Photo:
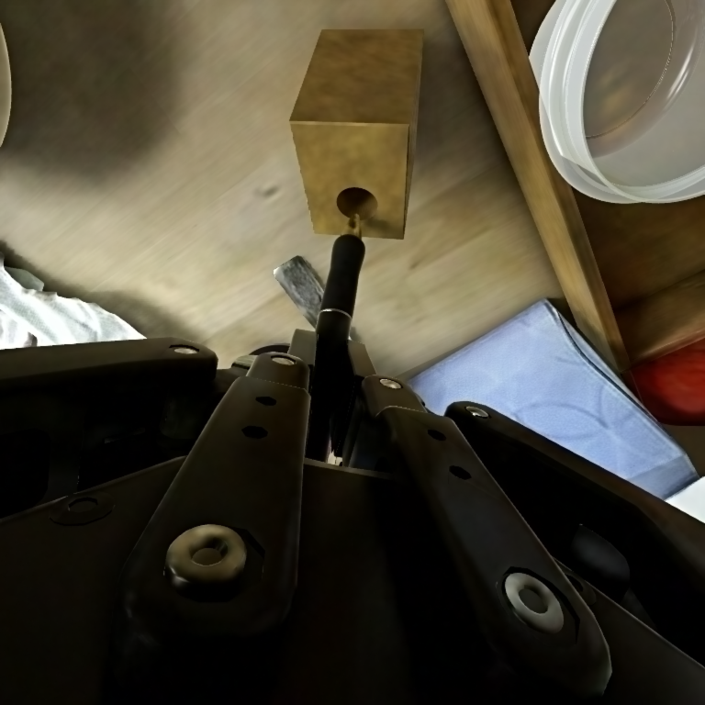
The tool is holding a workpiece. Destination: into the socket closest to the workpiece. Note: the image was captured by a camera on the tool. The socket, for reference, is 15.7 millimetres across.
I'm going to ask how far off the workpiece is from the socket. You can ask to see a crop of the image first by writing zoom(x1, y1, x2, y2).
zoom(270, 160, 420, 310)
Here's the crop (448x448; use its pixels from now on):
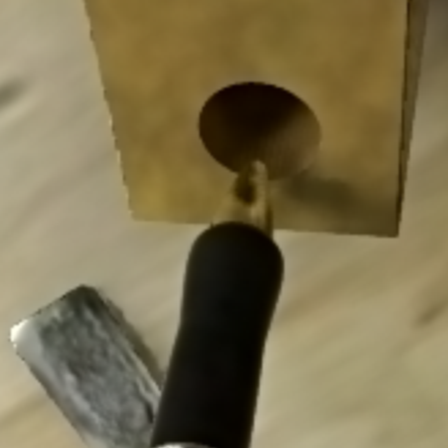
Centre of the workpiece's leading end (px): (255, 167)
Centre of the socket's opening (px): (259, 133)
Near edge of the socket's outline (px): (269, 84)
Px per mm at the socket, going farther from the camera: 6.1
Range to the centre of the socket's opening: 16.0 cm
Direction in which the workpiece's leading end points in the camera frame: [0.15, -0.89, 0.43]
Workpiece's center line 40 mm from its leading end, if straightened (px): (202, 423)
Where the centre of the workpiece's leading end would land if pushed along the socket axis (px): (256, 162)
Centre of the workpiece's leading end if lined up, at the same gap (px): (258, 138)
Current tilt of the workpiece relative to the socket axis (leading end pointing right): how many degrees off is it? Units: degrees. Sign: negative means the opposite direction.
0
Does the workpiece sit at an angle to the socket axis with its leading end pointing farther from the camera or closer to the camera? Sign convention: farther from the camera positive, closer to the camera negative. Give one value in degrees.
0
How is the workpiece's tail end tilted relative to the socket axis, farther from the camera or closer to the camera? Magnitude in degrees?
0°
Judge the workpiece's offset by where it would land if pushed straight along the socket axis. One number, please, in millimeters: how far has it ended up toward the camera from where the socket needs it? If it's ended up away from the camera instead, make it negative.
-4.9 mm
